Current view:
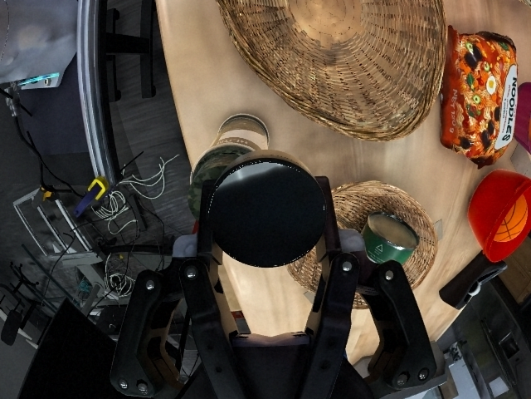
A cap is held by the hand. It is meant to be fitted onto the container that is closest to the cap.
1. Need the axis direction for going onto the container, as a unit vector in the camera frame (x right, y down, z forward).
[-0.01, -0.51, 0.86]

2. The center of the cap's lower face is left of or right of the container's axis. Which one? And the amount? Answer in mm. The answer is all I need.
19.3 mm right

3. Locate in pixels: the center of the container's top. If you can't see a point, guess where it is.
(226, 203)

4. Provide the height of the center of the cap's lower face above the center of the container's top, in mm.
5.5

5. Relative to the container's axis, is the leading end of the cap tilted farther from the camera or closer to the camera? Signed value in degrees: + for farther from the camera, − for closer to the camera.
9

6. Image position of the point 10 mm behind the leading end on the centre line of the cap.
(266, 210)

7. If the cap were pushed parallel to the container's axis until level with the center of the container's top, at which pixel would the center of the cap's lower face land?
(266, 195)

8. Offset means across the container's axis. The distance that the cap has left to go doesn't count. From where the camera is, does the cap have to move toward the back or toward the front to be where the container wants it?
back

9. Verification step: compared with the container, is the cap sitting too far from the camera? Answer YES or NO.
NO

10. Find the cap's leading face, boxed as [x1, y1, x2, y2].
[215, 149, 318, 245]

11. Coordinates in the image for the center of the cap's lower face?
(266, 201)
